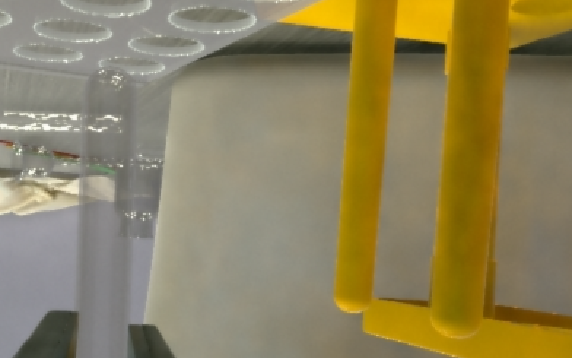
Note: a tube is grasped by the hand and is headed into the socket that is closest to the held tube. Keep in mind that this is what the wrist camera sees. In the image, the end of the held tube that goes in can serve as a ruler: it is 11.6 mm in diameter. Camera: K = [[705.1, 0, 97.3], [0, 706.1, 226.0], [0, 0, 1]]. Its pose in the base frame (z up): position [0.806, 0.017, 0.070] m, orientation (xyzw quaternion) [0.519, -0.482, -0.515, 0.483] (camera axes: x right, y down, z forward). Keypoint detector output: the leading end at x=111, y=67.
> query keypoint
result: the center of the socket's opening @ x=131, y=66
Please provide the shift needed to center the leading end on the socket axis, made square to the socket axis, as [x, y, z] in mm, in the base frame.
[-1.9, -4.4, 0.0]

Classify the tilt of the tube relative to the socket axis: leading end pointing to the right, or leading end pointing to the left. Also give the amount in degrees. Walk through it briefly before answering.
Leading end at x=111, y=67
50 mm back along its center line: x=102, y=302
If it were straight, that would be at x=95, y=301
The difference has a component of 7.3 px to the right
At about 4.75 px/mm, that's 7.3 / 4.75 = 1.5 mm
Its back end leans asin(1.5 / 50) = 2° that way, so its leading end points to the left
Answer: left, 2°

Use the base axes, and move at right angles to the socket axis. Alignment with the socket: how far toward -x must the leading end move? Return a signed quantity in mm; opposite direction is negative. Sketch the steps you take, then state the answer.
Move to the right ≈ 4.3 mm, along [0.02, -1.00, 0.00]
Move away from the viewer ≈ 2.0 mm, along [-1.00, -0.02, 0.00]
x: 4.3 × 0.02 + 2.0 × -1.0 = -1.9 mm
Answer: 1.9

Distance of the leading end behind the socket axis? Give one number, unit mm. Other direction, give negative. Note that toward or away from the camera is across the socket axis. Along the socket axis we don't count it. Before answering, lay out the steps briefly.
Leading end at x=111, y=67, socket at x=131, y=66
Gap along the axis ≈ 1.0 mm
Pushed straight in, it lands at x=111, y=62
Its miss has a component of 2.2 px toward the viewer
Scale that way ≈ 1.09 px/mm
Offset = 2.2 / 1.09 = 2.0 mm
Answer: -2.0

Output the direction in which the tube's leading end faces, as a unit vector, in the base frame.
[-0.08, 0.03, -1.00]

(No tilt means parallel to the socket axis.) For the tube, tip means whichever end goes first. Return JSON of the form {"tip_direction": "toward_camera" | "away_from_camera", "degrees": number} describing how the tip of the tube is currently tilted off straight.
{"tip_direction": "away_from_camera", "degrees": 5}

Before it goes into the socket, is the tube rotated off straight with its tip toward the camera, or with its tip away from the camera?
It's rotated with its tip away from the camera.

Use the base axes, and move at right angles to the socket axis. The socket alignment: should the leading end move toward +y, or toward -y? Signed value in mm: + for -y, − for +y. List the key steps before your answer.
Move to the right ≈ 4.3 mm, along [0.02, -1.00, 0.00]
Move away from the viewer ≈ 2.0 mm, along [-1.00, -0.02, 0.00]
y: 4.3 × -1.0 + 2.0 × -0.02 = -4.3 mm
Answer: 4.3

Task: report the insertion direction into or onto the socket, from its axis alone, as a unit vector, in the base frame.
[0.00, 0.00, -1.00]

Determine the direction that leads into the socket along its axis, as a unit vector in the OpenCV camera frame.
[0.07, -1.00, 0.00]

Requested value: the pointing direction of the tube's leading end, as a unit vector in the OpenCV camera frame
[0.04, -1.00, 0.09]

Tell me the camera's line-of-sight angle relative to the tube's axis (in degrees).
72°
